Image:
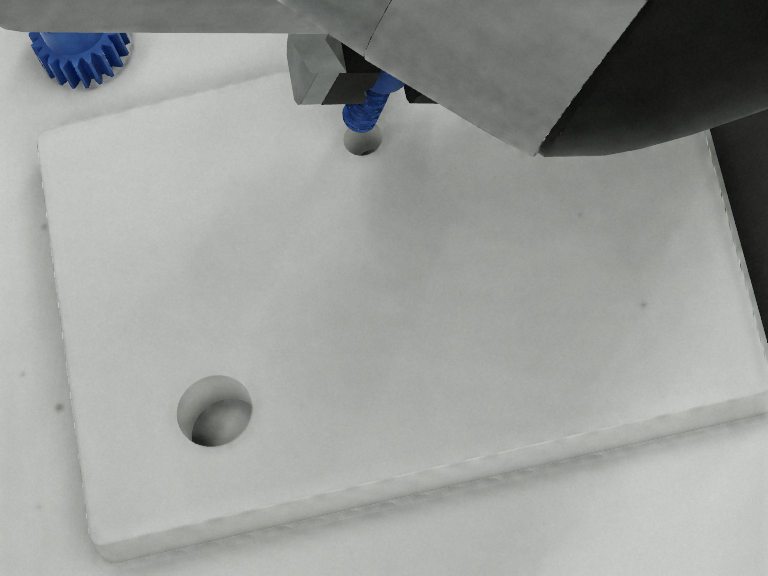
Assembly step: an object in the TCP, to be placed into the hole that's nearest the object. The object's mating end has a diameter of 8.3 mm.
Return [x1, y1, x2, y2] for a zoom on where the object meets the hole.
[280, 60, 400, 180]
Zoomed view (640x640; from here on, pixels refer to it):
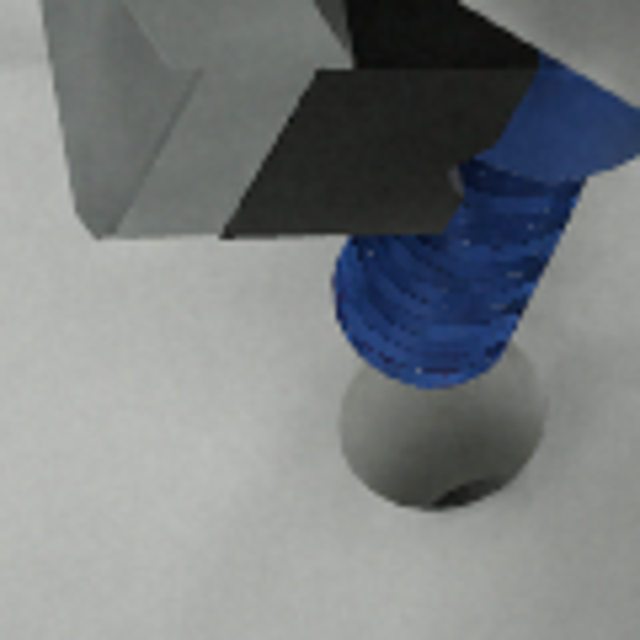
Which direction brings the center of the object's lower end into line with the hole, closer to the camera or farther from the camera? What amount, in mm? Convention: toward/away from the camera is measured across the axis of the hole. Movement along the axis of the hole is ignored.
closer, 1 mm
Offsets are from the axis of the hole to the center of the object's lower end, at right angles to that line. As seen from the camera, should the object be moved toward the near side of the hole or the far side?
near
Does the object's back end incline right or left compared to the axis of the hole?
right
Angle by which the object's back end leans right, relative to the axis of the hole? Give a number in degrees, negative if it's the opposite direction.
23
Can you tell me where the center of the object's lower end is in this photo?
(421, 305)
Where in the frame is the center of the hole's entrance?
(441, 414)
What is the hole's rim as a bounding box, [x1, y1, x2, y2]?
[340, 323, 542, 506]
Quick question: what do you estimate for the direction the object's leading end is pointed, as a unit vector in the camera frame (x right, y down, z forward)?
[-0.23, 0.45, 0.86]
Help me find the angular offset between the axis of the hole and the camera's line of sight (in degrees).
30°
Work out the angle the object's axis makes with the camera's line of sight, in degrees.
34°
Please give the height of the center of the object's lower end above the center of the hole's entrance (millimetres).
7 mm
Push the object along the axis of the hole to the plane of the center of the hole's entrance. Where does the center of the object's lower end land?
(448, 380)
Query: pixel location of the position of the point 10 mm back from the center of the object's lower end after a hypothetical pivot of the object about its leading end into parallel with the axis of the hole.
(379, 191)
